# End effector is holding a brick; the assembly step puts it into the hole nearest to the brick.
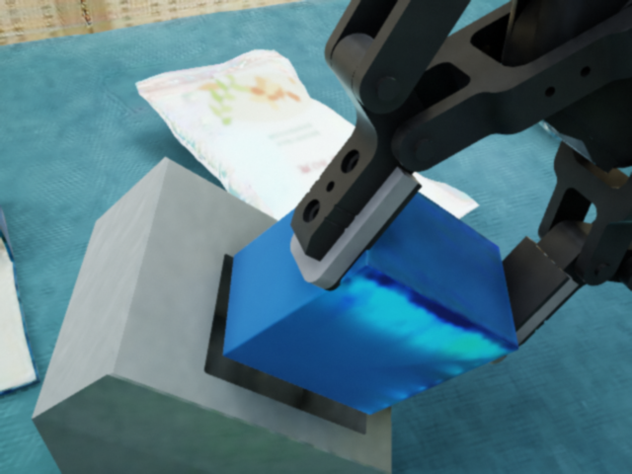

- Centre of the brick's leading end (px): x=303, y=336
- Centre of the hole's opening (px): x=297, y=346
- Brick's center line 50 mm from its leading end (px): x=412, y=274
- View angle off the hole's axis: 45 degrees
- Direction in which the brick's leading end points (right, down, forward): [-0.66, 0.46, 0.59]
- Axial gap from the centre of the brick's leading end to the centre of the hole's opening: 3 mm
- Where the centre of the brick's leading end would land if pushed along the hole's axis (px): x=298, y=339
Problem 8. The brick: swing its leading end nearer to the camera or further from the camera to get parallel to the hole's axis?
Further
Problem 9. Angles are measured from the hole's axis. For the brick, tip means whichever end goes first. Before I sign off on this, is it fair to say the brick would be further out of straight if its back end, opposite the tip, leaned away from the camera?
Yes
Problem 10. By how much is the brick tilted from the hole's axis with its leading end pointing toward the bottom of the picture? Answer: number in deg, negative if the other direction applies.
3
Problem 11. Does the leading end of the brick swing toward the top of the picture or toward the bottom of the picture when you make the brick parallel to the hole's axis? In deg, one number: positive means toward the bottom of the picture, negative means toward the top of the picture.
-3
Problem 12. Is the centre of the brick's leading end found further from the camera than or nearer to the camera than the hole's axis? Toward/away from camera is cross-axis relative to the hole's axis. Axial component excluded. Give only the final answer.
Further
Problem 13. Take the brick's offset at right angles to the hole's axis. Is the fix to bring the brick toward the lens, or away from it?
Toward the lens, 2 mm.
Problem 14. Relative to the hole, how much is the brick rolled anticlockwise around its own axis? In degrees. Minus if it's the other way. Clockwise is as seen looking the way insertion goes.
0
